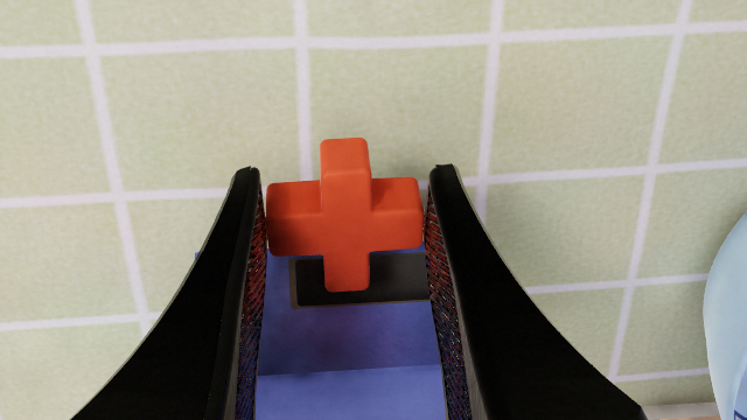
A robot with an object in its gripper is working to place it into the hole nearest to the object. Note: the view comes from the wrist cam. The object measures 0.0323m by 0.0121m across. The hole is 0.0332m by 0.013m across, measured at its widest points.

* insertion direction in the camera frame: [-0.05, 0.68, 0.73]
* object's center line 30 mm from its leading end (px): [345, 166]

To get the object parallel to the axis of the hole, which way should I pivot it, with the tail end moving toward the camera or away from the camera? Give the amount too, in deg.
toward, 7.5°

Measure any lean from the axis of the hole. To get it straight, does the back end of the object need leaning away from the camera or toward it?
Toward the camera
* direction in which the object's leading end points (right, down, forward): [-0.02, 0.77, 0.64]

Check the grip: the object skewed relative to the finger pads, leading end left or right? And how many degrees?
left, 0.2°
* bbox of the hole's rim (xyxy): [295, 253, 447, 306]

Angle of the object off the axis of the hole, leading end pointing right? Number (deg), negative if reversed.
2.2
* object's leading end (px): [346, 274]
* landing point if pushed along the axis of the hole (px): [345, 277]

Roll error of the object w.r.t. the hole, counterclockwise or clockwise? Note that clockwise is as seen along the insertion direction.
clockwise
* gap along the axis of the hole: 1 mm
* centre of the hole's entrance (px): [370, 279]
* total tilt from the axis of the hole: 7.9°
